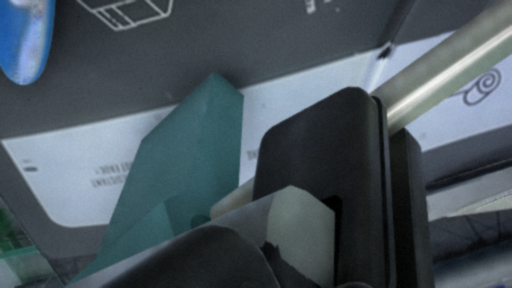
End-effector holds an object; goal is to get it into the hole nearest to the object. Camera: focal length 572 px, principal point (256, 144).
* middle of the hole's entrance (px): (209, 235)
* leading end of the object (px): (221, 225)
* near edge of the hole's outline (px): (198, 244)
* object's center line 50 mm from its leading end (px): (454, 62)
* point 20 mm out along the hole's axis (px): (286, 174)
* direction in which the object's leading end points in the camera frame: [-0.76, 0.56, 0.33]
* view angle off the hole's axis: 58 degrees
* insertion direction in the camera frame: [-0.70, 0.60, 0.39]
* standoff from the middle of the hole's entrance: 3.2 mm
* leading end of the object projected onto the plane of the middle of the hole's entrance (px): (210, 234)

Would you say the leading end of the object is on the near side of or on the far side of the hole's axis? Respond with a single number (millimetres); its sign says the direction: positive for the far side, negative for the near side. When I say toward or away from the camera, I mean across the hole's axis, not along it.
0.4

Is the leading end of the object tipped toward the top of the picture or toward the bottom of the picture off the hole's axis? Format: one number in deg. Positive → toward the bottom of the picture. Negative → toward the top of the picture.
-3

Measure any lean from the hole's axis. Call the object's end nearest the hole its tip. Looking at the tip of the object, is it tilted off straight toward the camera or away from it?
Toward

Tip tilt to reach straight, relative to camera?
4° away from the camera.
